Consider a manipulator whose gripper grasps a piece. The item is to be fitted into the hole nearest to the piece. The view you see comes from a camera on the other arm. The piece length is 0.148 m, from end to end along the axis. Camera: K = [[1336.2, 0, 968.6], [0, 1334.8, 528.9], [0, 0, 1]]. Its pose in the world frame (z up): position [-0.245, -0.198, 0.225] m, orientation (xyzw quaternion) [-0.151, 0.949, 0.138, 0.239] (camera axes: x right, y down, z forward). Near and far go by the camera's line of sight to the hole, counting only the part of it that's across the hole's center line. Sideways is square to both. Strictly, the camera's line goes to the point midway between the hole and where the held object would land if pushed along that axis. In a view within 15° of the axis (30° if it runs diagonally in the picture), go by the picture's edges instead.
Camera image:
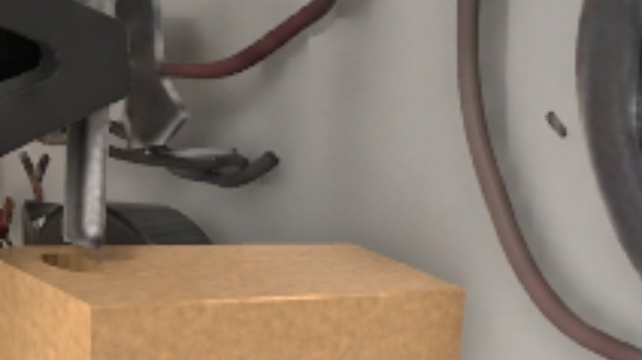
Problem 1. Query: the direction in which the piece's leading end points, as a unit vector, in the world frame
[-0.01, 1.00, 0.05]
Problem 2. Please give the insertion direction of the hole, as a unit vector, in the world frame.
[0.00, 1.00, 0.00]
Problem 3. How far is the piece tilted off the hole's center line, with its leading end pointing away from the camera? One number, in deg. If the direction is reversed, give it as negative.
-2
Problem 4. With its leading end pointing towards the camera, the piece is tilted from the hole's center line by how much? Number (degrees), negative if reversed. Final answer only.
+2
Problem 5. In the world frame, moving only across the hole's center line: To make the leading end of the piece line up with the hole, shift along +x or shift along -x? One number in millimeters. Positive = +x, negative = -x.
-2.1
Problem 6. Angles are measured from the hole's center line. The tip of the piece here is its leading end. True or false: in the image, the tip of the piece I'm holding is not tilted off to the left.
False
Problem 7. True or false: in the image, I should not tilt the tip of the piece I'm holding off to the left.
True
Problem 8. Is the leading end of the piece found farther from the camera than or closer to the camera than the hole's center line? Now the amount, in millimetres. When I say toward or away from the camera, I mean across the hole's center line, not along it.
Hard to tell from this view: somewhere between 6.0 mm closer and 5.0 mm farther. A closer look or another angle would help.
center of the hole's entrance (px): (73,263)
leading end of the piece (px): (82,248)
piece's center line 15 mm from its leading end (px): (85,175)
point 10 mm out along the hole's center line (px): (72,214)
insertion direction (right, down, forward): [-0.22, 0.92, 0.33]
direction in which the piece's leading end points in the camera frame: [-0.24, 0.93, 0.29]
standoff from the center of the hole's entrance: 2.3 mm
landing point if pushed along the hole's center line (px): (82,260)
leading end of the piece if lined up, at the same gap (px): (73,251)
